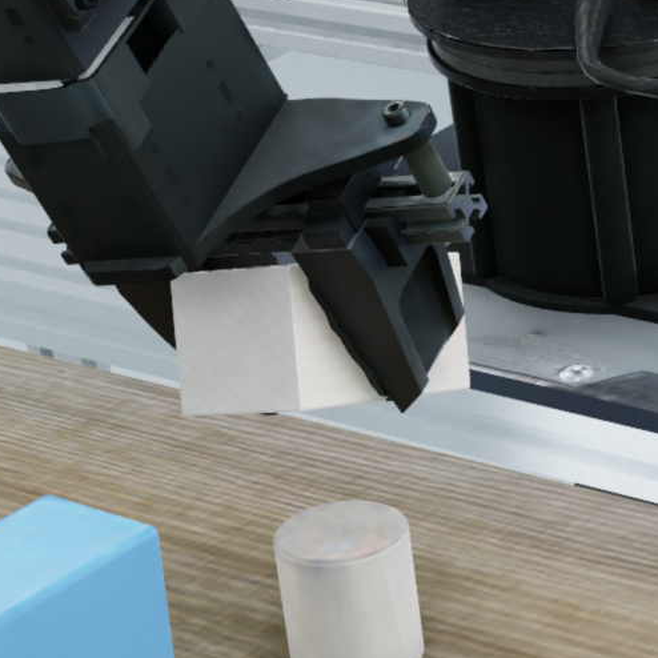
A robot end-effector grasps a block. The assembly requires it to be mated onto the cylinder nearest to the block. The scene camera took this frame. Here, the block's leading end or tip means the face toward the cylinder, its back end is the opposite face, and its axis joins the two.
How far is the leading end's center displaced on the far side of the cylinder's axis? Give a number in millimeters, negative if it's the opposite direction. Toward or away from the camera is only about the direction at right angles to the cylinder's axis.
-1
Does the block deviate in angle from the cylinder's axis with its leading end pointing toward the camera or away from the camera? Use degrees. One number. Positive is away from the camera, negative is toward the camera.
-22
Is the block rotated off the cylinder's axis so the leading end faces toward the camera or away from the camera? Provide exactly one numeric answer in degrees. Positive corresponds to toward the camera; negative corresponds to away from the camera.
22
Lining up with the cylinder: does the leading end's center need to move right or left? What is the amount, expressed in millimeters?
Left, 1 mm
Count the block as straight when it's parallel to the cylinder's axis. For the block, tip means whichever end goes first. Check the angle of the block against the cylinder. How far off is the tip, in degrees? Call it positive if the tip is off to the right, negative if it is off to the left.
-4°
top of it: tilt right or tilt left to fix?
left
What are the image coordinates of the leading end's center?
(329, 402)
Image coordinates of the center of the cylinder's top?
(340, 530)
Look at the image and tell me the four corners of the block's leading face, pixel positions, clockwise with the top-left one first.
(181, 416), (357, 393), (471, 388), (298, 412)
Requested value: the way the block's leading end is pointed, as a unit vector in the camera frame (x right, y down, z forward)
[0.07, 1.00, 0.05]
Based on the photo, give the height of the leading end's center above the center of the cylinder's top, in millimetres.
31 mm
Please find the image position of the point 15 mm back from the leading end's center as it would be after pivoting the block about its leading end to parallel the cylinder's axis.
(320, 336)
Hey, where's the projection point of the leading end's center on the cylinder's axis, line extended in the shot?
(322, 400)
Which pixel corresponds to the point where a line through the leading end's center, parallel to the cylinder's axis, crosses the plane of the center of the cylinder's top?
(347, 533)
